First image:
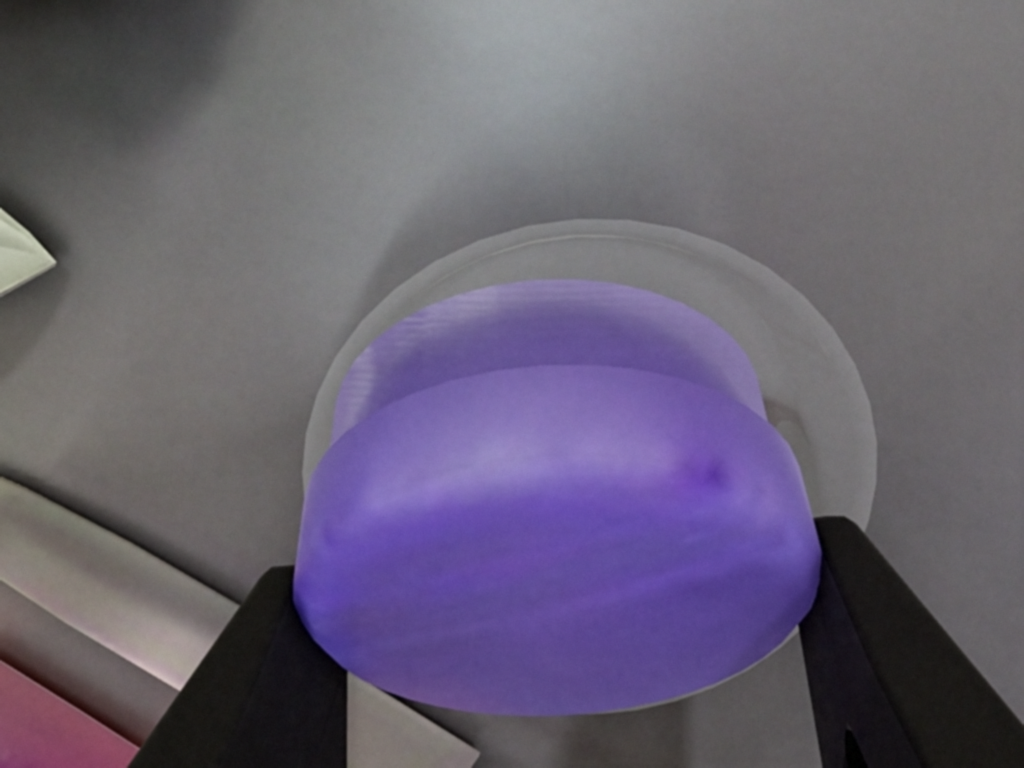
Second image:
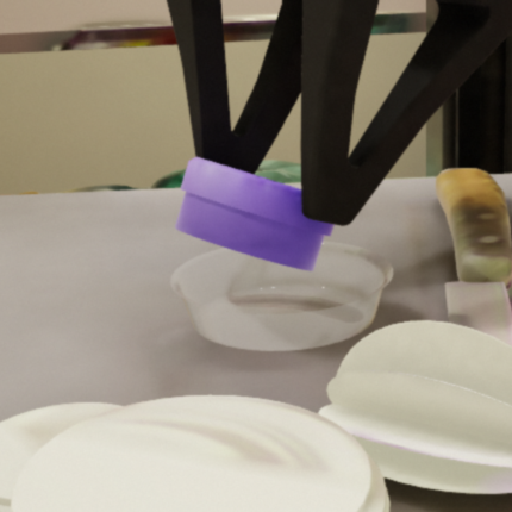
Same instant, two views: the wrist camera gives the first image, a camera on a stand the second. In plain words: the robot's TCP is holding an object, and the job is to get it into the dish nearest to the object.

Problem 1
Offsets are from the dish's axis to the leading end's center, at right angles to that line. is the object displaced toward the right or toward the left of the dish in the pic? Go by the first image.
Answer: toward the left
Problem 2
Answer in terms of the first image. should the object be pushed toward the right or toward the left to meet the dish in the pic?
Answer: toward the right
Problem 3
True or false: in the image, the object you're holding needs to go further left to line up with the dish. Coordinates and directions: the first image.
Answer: False
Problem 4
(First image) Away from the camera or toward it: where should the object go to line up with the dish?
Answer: Away from it
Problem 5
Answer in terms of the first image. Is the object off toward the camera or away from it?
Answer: toward
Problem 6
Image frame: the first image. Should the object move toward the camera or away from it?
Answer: away
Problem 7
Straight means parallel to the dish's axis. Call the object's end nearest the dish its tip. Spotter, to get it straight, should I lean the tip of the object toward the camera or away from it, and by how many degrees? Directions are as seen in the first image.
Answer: Away from the camera, 25°
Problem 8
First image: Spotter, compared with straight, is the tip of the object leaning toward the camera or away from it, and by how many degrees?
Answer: Toward the camera, 25°
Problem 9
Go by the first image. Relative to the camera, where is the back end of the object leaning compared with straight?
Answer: Away from the camera
